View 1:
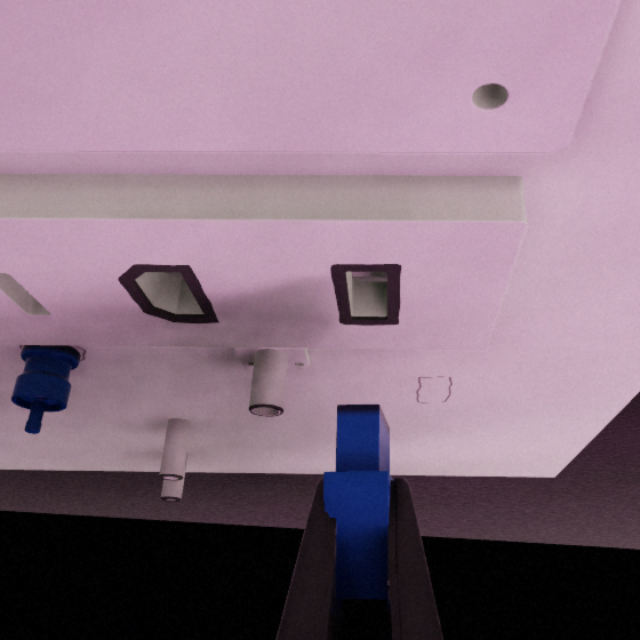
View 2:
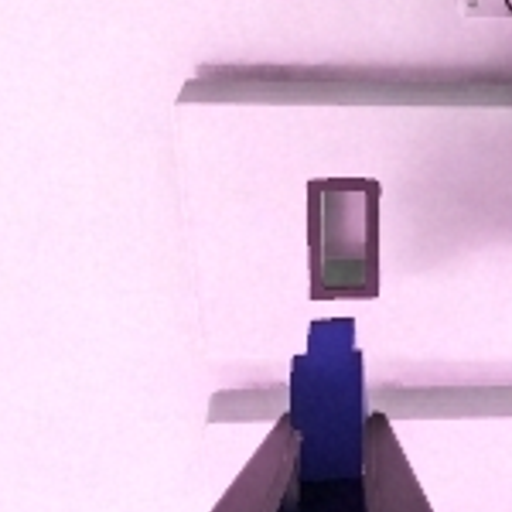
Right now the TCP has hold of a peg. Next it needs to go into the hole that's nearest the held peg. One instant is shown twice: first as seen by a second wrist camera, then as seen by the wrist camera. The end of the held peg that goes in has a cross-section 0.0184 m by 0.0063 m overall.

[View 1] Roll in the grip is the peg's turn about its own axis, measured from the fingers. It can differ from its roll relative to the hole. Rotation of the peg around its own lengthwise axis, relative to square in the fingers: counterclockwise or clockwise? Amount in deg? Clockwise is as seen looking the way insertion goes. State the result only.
5 degrees counterclockwise

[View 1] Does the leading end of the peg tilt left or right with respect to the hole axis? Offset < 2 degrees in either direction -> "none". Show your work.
Leading end at (365, 417)
20 mm back along its center line: (363, 549)
If it were straight, that would be at (361, 548)
The difference has a component of 2.0 px right
At about 6.71 px/mm, that's 2.0 / 6.71 = 0.3 mm
Its tail end leans asin(0.3 / 20) = 1° that way, so its leading end points left
Final answer: none

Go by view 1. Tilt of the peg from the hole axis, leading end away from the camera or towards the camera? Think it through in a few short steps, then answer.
If it were straight, the peg would be seen about 73° from end-on
It's seen about 78° from end-on
Its tail end leans 78 - 73 = 5° away from the camera, so its leading end points towards the camera
Final answer: towards

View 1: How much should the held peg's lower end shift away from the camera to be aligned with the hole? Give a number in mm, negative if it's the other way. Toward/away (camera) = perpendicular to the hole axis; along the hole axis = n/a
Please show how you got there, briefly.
View 1: leading end at (365, 417), hole at (367, 297)
View 2: leading end at (337, 371), hole at (343, 241)
Let g be the gap along the axis, d the offset away from view 1's camera, and s the offset to the right in view 1
s ≈ 0.2 mm
In view 1 it looks 19.3 mm out along the axis: 0.89 g + 0.46 d = 19.3
In view 2 it looks 18.7 mm out along the axis: 0.56 g - 0.83 d - 0.01 s = 18.7
Solving: g = 24.7 mm, d = -5.9 mm
Final answer: 5.9

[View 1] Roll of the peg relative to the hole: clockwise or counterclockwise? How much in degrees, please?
5 degrees counterclockwise

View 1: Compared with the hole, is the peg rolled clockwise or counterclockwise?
counterclockwise
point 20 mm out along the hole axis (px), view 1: (364, 400)
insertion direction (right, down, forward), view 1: [0.02, -0.90, 0.44]
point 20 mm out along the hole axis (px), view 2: (341, 318)
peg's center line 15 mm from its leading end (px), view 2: (333, 442)
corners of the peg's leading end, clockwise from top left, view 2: (309, 319), (354, 316), (364, 419), (322, 422)
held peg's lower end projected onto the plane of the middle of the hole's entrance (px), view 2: (341, 270)
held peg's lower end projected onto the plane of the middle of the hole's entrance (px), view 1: (369, 282)

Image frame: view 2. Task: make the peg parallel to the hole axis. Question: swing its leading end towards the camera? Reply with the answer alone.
yes

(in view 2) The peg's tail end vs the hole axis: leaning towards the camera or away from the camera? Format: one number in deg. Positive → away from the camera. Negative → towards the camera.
-5
